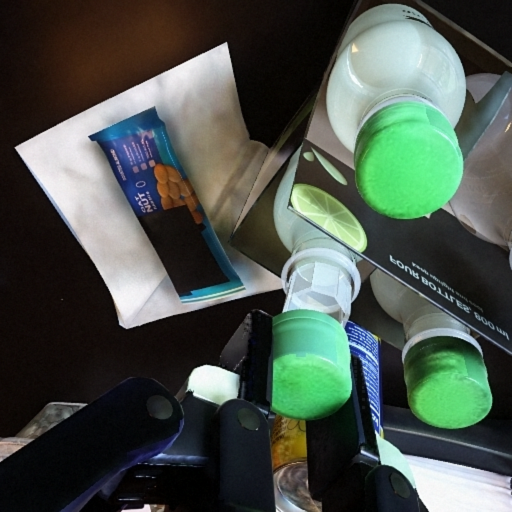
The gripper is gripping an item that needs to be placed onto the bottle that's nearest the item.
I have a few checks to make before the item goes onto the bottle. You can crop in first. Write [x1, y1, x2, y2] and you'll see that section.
[220, 260, 390, 430]
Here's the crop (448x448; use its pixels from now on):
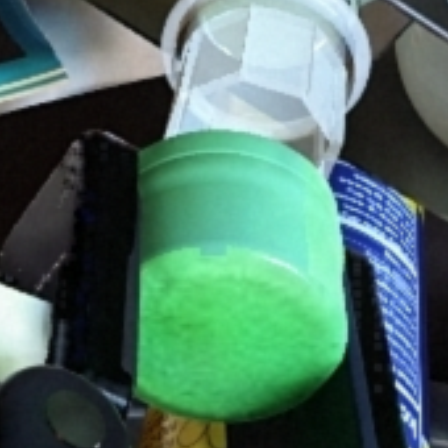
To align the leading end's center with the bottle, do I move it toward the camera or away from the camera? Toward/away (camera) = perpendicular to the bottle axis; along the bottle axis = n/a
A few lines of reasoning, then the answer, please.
Leading end at (218, 221), bottle at (251, 144)
Gap along the axis ≈ 11.0 mm
Pushed straight on, it lands at (229, 157)
Its miss has a component of 16.7 px away from the camera
Scale that way ≈ 6.71 px/mm
Offset = 16.7 / 6.71 = 2.5 mm
Final answer: toward
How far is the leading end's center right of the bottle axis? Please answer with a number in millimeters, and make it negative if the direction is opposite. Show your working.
Leading end at (218, 221), bottle at (251, 144)
Gap along the axis ≈ 11.0 mm
Pushed straight on, it lands at (229, 157)
Its miss has a component of 19.3 px left
Scale that way ≈ 8.71 px/mm
Offset = 19.3 / 8.71 = 2.2 mm
Final answer: -2.2
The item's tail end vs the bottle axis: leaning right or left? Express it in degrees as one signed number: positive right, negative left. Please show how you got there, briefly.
Leading end at (218, 221)
10 mm back along its center line: (219, 288)
If it were straight, that would be at (207, 287)
The difference has a component of 11.3 px right
At about 9.82 px/mm, that's 11.3 / 9.82 = 1.2 mm
Its tail end leans asin(1.2 / 10) = 7° that way, so its leading end points left
Final answer: 7
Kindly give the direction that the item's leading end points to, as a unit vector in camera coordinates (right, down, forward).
[0.08, -0.53, 0.84]
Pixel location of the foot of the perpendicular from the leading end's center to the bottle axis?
(241, 208)
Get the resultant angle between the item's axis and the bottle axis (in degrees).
7°
